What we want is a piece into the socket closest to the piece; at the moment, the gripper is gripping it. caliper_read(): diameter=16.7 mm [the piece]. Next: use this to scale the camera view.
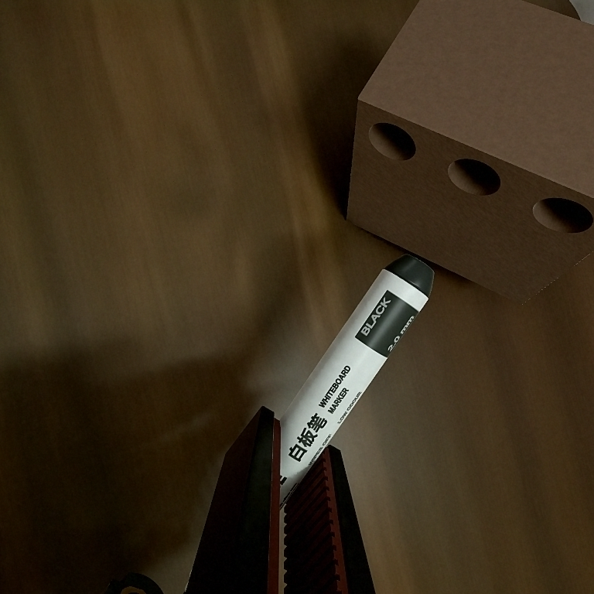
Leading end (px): [420, 262]
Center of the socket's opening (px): [473, 177]
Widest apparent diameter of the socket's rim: 55 px
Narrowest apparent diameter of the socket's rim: 33 px
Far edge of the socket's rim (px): [466, 191]
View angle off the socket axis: 54 degrees
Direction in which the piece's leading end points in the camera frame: [0.55, -0.83, -0.08]
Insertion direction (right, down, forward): [0.50, -0.83, 0.24]
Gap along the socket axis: 35 mm
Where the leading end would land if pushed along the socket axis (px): [467, 174]
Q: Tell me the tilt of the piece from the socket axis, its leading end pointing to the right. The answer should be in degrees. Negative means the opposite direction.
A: 7
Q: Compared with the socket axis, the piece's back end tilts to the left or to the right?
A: Left
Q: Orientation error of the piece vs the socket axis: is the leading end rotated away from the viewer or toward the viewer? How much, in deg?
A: 18 degrees toward
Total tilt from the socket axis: 19 degrees
